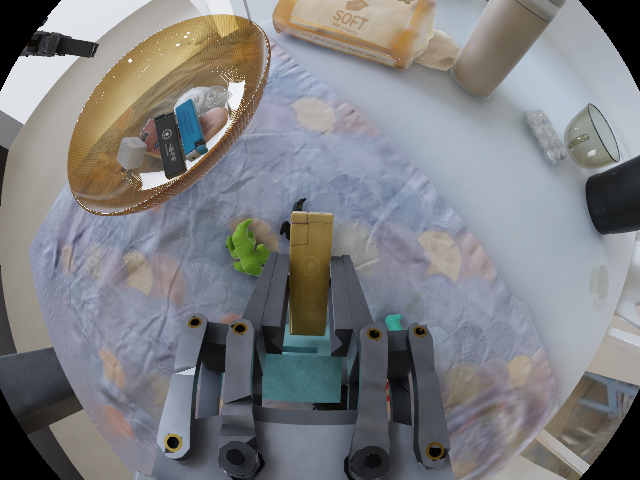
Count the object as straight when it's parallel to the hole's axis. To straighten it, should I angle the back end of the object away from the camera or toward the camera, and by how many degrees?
Away from the camera, 21.0 degrees
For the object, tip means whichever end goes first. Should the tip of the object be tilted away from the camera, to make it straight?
No
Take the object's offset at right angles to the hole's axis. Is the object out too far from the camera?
Yes
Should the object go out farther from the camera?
No
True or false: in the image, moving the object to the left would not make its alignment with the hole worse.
True
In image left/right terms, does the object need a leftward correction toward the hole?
Yes
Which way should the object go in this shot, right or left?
It should go left.
